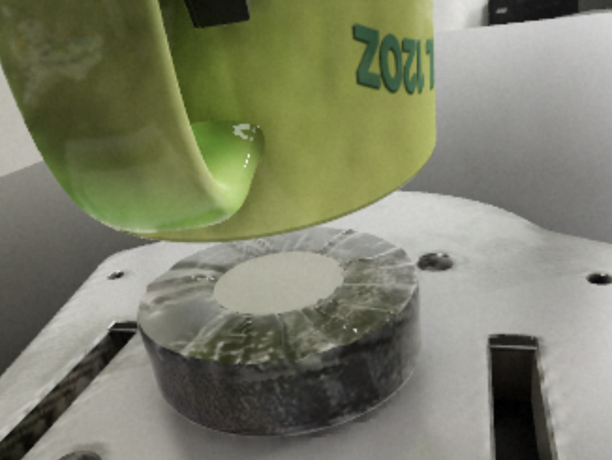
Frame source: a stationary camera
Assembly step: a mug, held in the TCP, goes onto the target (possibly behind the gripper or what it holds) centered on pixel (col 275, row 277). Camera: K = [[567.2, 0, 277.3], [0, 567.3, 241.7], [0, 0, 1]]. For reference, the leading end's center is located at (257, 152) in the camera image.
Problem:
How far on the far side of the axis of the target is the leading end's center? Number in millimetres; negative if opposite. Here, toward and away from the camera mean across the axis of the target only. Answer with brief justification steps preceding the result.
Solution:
Leading end at (257, 152), target at (275, 277)
Gap along the axis ≈ 31.0 mm
Pushed straight on, it lands at (276, 263)
Its miss has a component of 13.9 px farther from the camera
Scale that way ≈ 1.66 px/mm
Offset = 13.9 / 1.66 = 8.4 mm
=> 8.4
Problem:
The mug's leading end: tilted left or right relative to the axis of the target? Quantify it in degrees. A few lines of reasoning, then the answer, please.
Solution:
Leading end at (257, 152)
20 mm back along its center line: (242, 72)
If it were straight, that would be at (243, 69)
The difference has a component of 0.9 px left
At about 4.29 px/mm, that's 0.9 / 4.29 = 0.2 mm
Its upper end leans asin(0.2 / 20) = 1° that way, so its leading end points right
=> 1 degree right
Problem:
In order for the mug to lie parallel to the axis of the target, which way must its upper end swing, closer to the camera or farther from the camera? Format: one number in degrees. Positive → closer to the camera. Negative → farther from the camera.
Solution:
-8
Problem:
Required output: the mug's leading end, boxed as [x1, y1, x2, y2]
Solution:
[84, 94, 435, 246]
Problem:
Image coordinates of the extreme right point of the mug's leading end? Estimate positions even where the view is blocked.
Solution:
(426, 121)
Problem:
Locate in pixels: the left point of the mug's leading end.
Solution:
(87, 182)
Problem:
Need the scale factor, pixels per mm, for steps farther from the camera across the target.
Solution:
1.8
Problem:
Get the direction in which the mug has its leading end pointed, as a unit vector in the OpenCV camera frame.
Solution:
[0.15, 0.84, 0.52]
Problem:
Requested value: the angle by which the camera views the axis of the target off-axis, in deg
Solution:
63
